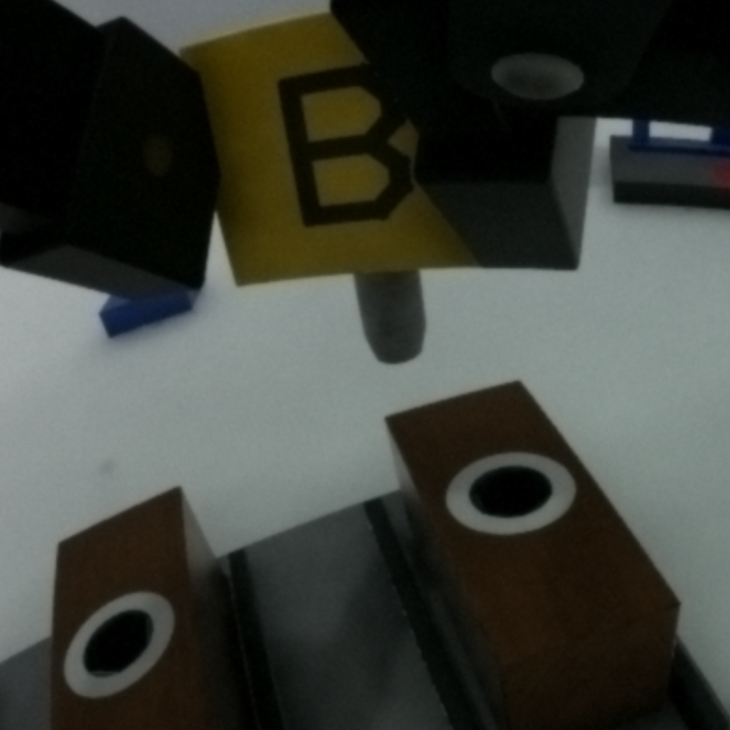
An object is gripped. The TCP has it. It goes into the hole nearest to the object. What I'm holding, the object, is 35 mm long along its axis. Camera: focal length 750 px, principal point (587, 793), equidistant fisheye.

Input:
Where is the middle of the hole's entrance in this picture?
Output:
(510, 491)
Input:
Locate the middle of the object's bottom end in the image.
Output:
(399, 354)
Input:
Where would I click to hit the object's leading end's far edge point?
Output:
(399, 343)
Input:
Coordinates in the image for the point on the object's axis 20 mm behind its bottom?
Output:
(370, 165)
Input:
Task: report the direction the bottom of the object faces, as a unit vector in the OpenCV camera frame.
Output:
[-0.01, 0.47, 0.88]
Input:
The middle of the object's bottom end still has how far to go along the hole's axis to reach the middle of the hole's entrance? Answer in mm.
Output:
16.5 mm
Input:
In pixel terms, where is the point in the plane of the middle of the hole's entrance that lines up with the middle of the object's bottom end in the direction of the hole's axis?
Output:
(423, 480)
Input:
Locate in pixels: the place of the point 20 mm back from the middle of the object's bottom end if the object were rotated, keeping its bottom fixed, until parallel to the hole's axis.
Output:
(367, 166)
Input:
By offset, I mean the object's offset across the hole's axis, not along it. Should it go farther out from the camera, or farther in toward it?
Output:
Farther in toward the camera, 4.5 mm.
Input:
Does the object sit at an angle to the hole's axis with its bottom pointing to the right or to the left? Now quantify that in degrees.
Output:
1 degree left
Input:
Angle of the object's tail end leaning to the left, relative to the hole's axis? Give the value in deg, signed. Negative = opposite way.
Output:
-1
